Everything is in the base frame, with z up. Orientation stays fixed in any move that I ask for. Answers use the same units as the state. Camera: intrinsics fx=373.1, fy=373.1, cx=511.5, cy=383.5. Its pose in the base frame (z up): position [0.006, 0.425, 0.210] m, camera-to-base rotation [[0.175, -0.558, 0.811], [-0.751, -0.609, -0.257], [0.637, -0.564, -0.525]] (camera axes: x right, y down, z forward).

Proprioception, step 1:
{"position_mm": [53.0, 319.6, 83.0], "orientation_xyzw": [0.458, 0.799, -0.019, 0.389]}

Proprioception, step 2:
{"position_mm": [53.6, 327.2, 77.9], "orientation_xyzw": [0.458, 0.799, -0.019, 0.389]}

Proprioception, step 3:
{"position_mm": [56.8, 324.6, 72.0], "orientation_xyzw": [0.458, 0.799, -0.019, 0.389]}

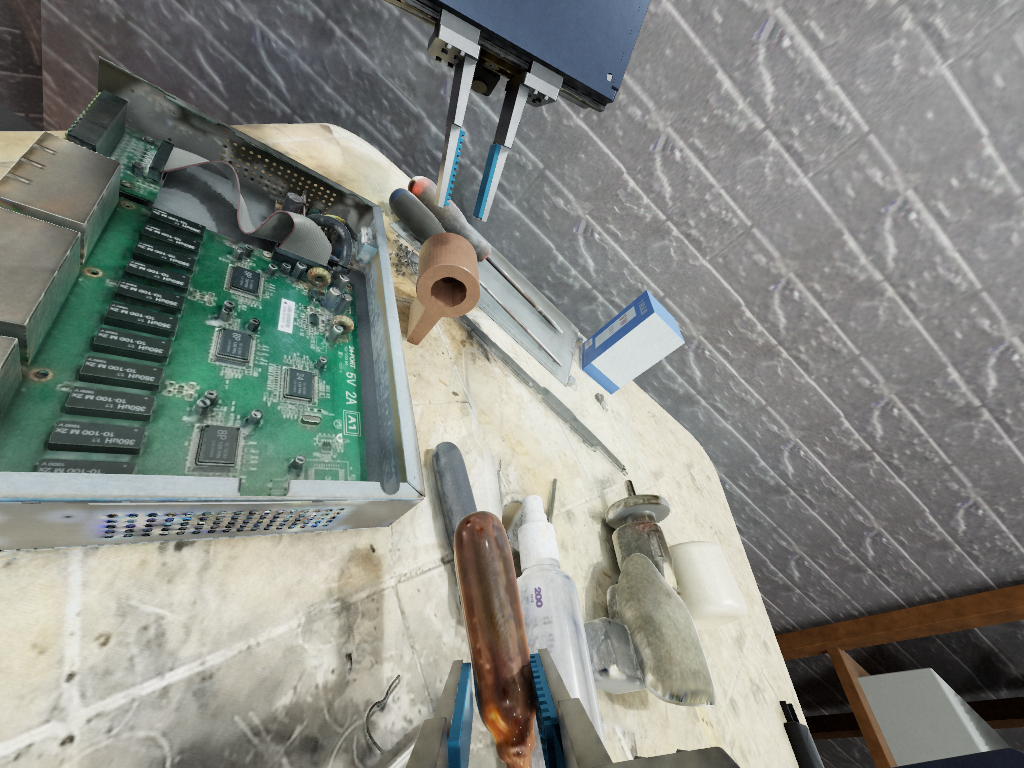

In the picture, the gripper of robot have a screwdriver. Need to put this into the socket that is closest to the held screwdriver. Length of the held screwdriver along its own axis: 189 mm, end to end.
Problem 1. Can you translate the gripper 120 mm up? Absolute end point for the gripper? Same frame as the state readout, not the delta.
[56.8, 324.6, 192.0]

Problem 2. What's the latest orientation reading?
[0.458, 0.799, -0.019, 0.389]
